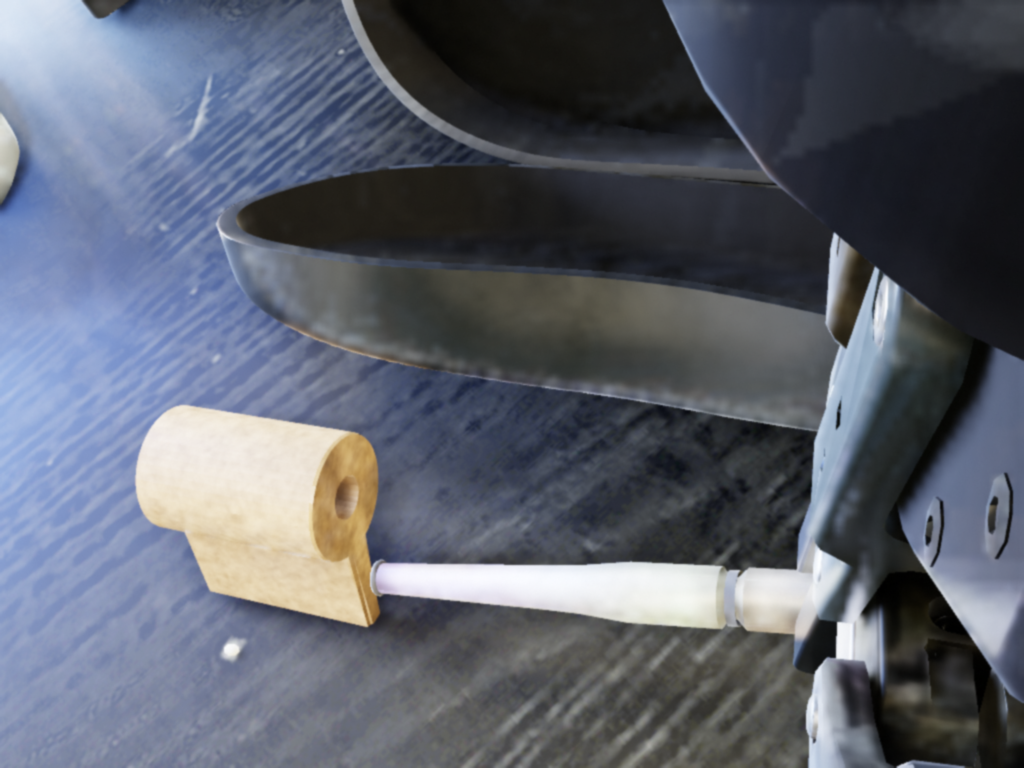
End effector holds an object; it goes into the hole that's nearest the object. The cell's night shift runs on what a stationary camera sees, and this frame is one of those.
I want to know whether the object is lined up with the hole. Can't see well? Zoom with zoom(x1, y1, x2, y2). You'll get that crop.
zoom(260, 410, 610, 760)
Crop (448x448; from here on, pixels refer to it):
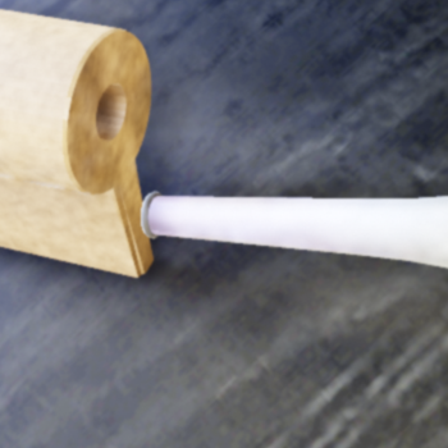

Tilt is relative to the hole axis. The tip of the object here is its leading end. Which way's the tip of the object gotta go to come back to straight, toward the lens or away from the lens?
Toward

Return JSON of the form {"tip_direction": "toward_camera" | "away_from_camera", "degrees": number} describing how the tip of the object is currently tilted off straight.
{"tip_direction": "away_from_camera", "degrees": 2}

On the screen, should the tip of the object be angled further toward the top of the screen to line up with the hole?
Yes

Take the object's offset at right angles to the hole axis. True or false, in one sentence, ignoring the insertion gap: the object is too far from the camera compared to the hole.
False, it is not too far from the camera.

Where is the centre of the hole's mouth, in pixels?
(111,112)

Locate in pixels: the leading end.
(151,214)

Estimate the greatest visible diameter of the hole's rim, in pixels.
59

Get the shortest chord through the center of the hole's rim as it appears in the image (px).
28

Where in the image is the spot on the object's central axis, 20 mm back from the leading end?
(289,223)

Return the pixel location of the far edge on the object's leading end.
(161,216)

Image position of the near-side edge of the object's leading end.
(139,213)

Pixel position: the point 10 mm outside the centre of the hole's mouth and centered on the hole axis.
(175,124)

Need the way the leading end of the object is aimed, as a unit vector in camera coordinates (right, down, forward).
[-0.93, 0.01, 0.37]

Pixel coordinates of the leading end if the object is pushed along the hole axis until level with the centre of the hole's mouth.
(86,201)

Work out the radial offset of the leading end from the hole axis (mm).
12.5
